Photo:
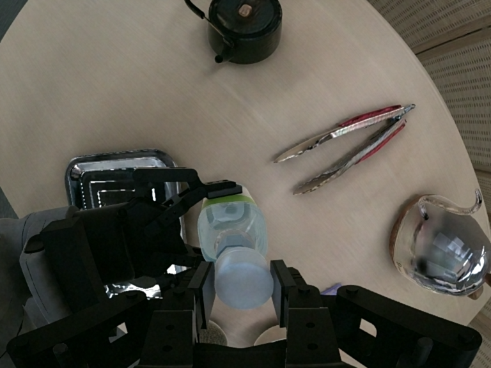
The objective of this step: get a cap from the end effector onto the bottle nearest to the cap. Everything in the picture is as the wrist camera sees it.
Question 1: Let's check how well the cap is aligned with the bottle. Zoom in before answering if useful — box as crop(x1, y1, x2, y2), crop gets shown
crop(190, 190, 290, 290)
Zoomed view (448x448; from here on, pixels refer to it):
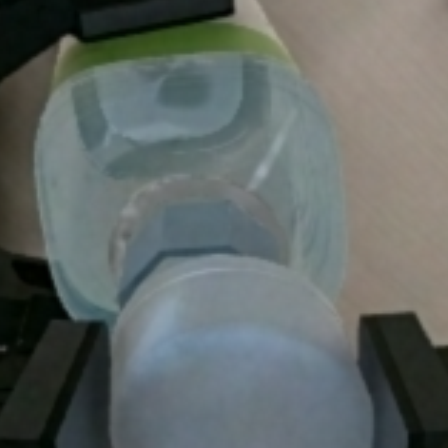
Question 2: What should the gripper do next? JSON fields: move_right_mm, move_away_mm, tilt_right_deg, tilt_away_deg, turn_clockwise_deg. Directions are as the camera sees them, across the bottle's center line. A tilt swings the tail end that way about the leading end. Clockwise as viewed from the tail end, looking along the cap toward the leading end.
{"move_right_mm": -4.1, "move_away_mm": 7.1, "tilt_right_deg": 1, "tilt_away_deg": 2, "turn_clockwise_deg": 0}
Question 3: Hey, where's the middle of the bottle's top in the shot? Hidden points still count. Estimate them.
(202, 319)
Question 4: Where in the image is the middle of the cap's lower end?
(229, 359)
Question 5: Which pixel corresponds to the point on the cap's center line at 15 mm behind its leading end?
(229, 421)
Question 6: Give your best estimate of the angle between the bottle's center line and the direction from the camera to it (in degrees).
30
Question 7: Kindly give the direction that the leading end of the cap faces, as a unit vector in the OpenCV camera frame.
[-0.01, -0.16, 0.99]
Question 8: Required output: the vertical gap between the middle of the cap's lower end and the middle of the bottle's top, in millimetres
22.9
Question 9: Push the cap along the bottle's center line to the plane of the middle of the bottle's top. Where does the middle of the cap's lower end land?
(228, 280)
